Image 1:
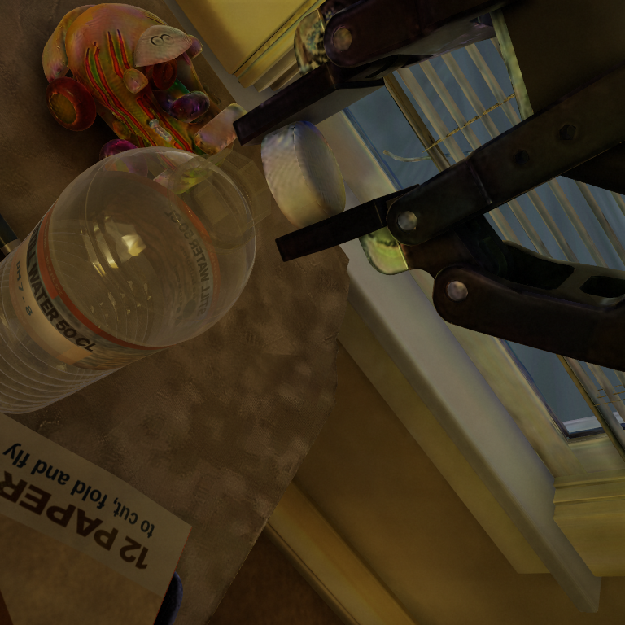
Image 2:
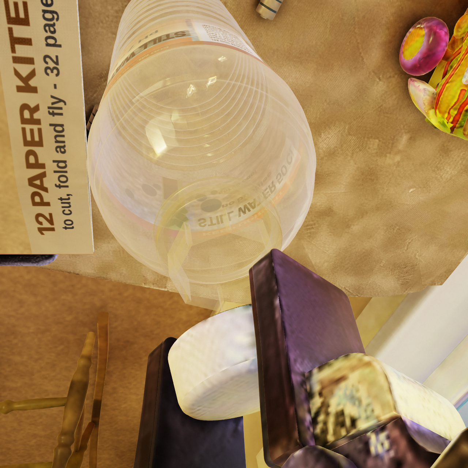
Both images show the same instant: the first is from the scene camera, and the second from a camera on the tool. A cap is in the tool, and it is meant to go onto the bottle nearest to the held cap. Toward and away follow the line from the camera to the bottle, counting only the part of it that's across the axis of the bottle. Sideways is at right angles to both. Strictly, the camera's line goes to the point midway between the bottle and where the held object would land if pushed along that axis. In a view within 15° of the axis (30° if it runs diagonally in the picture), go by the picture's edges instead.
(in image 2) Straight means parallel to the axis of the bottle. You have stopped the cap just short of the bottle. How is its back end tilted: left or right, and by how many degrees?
Right, 6°
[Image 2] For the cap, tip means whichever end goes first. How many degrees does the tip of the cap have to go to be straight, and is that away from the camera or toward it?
16°, away from the camera
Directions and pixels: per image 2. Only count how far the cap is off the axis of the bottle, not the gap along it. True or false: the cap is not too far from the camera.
False
